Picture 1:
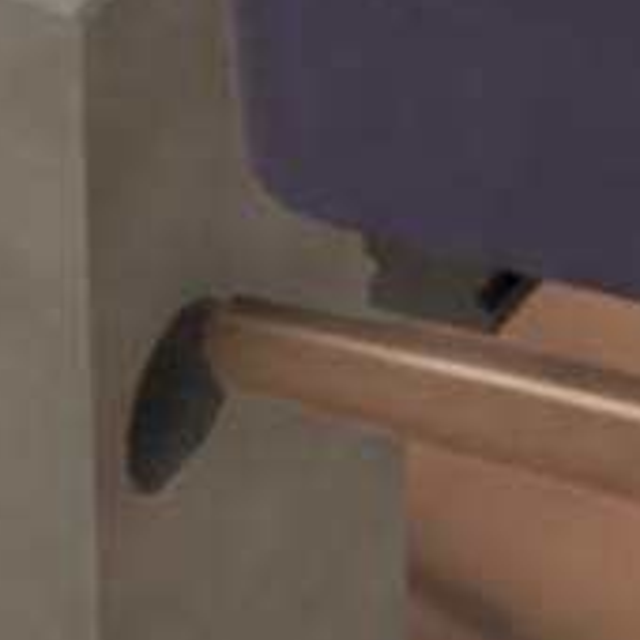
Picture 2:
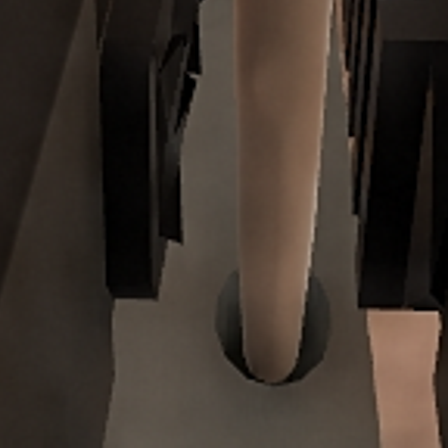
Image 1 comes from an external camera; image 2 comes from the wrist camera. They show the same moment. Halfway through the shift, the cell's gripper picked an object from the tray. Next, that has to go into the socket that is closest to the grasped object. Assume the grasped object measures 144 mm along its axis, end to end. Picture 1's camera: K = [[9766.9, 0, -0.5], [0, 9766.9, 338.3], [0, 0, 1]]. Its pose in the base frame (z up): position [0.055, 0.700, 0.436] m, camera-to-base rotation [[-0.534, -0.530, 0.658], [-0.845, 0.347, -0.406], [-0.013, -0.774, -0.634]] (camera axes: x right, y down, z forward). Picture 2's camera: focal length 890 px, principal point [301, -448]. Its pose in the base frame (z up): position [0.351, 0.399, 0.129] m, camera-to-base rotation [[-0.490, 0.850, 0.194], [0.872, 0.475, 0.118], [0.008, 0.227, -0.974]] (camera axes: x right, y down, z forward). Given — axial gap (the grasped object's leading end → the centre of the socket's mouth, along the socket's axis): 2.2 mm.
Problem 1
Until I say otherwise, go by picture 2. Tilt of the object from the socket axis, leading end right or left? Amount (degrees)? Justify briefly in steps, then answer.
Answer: Leading end at [270, 356]
30 mm back along its center line: [277, 150]
If it were straight, that would be at [283, 115]
The difference has a component of 4.5 px left
At about 10.68 px/mm, that's 4.5 / 10.68 = 0.4 mm
Its back end leans asin(0.4 / 30) = 1° that way, so its leading end points right
Answer: right, 1 degree
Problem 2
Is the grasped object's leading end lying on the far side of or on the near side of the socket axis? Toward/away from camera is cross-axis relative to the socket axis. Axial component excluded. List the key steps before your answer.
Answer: Picture 2: leading end at [270, 356], socket at [272, 317]
Picture 1: leading end at [212, 335], socket at [181, 393]
Let g be the gap along the axis, d the offset away from picture 2's camera, and s the offset to the right in picture 2
s ≈ 0.1 mm
In picture 2 it looks -3.1 mm out along the axis: 0.59 g + 0.81 d = -3.1
In picture 1 it looks 0.6 mm out along the axis: 0.92 g + 0.26 d - 0.29 s = 0.6
Solving: g = 2.2 mm, d = -5.4 mm
Answer: near side
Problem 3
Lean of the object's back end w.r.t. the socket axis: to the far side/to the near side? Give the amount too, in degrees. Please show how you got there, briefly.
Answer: If it were straight, the object would be seen about 35° from end-on
It's seen about 28° from end-on
Its back end leans 35 - 28 = 7° to the near side, so its leading end points to the far side
Answer: near side, 7 degrees
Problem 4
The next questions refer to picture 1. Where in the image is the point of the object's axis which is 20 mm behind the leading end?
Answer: [501, 406]
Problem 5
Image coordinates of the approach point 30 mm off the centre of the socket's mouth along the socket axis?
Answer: [610, 553]
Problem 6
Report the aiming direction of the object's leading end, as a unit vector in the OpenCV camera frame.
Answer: [-0.86, -0.21, 0.47]
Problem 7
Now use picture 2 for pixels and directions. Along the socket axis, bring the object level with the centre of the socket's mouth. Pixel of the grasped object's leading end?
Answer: [269, 372]
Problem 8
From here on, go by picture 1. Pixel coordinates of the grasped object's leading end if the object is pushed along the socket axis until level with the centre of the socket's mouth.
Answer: [182, 324]
